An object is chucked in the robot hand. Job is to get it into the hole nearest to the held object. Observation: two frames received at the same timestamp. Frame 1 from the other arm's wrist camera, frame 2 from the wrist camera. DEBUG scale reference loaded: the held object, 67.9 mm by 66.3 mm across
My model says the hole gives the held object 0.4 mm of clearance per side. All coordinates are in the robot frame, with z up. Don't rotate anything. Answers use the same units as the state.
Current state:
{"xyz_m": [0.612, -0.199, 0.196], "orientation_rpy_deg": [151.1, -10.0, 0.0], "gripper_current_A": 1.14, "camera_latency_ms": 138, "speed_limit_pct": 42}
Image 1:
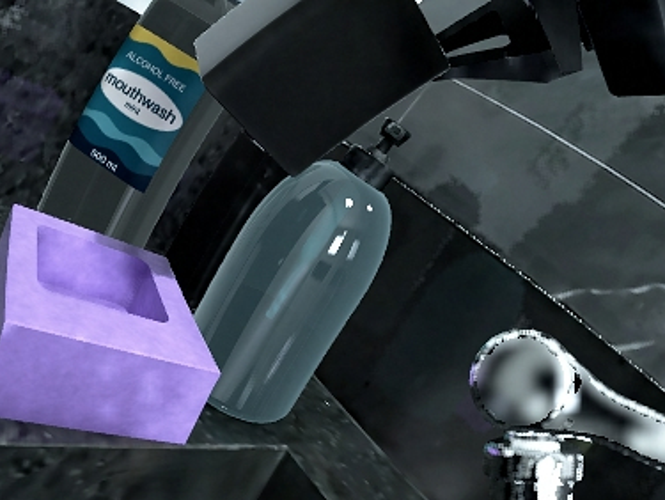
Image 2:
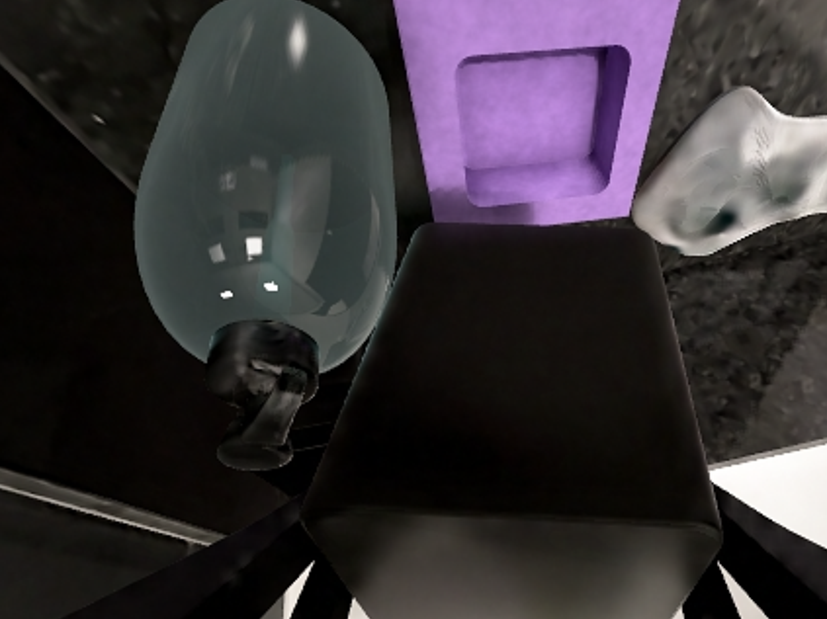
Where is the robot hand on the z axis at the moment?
0.196 m
